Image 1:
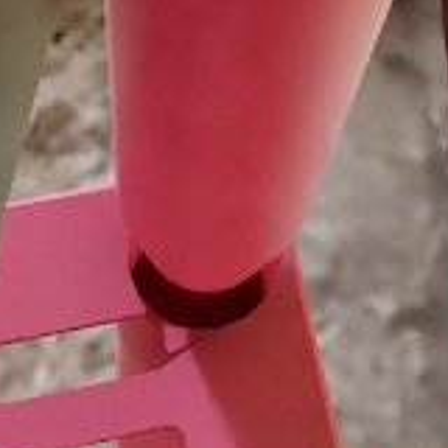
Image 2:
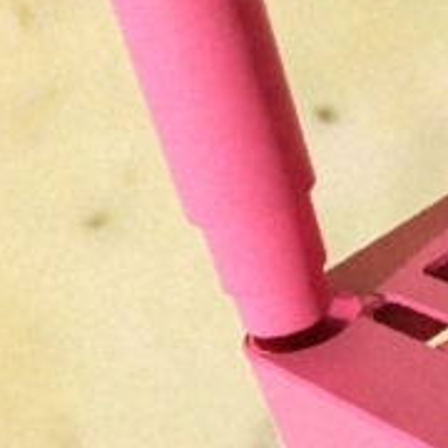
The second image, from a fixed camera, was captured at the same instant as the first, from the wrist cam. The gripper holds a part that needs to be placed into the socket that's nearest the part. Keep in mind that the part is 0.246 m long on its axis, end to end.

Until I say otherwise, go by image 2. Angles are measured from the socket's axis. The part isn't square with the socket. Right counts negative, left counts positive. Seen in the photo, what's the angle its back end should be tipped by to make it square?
3°

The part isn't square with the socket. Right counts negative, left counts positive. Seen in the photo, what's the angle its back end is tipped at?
-3°

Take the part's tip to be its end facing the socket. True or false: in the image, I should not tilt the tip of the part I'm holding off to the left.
True

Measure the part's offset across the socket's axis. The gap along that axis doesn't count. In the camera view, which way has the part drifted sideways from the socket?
To the left
